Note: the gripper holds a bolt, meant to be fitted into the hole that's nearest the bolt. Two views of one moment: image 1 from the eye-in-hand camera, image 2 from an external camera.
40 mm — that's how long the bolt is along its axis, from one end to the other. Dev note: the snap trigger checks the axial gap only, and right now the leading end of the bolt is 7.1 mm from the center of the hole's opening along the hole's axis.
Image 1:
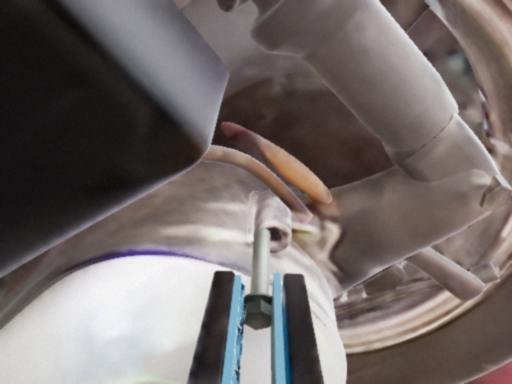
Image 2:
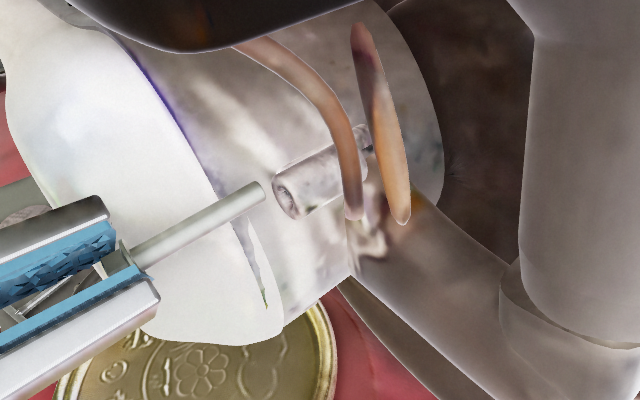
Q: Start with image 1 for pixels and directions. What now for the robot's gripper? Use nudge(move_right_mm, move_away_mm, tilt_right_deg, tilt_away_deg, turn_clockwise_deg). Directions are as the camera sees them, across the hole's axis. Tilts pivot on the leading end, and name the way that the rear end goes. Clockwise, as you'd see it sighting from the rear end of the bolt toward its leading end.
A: nudge(3.8, 6.9, -1, -6, 0)
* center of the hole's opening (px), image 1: [272, 238]
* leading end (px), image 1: [262, 233]
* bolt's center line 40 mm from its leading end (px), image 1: [258, 321]
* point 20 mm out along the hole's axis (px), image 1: [271, 271]
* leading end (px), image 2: [261, 189]
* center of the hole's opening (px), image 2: [285, 198]
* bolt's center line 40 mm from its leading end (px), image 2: [110, 275]
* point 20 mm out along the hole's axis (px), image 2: [223, 233]
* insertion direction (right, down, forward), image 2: [0.78, -0.45, 0.44]
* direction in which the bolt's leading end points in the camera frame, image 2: [0.80, -0.49, 0.35]
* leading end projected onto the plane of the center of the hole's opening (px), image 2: [283, 178]
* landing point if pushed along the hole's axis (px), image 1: [263, 222]
